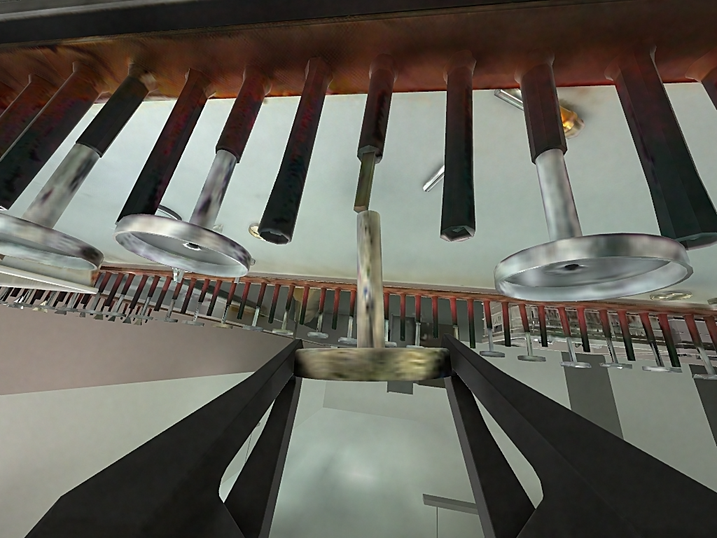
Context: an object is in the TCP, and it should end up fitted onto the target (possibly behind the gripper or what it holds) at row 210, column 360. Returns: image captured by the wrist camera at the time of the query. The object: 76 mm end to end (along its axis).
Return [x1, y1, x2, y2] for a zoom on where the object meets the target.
[320, 180, 420, 280]
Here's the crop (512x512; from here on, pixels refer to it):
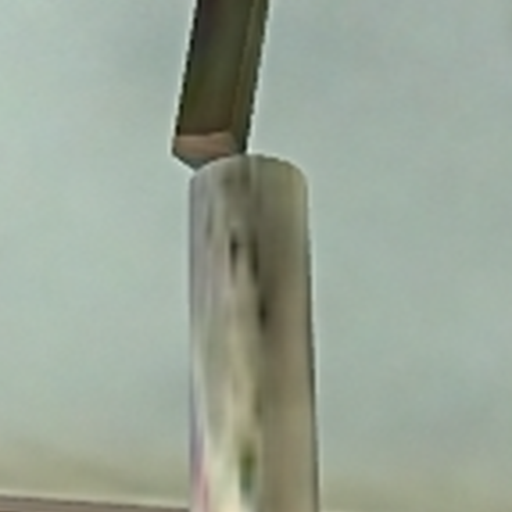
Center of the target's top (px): (208, 157)
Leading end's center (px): (247, 188)
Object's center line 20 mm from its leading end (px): (251, 365)
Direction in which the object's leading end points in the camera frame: [0.00, -0.95, 0.33]
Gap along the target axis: 6.7 mm
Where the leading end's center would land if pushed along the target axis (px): (253, 133)
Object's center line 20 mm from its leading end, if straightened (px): (229, 362)

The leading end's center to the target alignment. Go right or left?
Left

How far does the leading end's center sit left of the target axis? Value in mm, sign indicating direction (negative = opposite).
-4.5

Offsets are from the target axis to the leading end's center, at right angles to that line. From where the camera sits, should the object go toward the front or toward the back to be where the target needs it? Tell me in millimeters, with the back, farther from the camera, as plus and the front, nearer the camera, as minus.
+5.3 mm

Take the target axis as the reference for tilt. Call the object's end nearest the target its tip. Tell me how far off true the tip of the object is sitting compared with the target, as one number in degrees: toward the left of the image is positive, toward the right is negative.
6°

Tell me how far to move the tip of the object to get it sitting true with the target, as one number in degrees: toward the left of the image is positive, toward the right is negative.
-6°
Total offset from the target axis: 7.0 mm
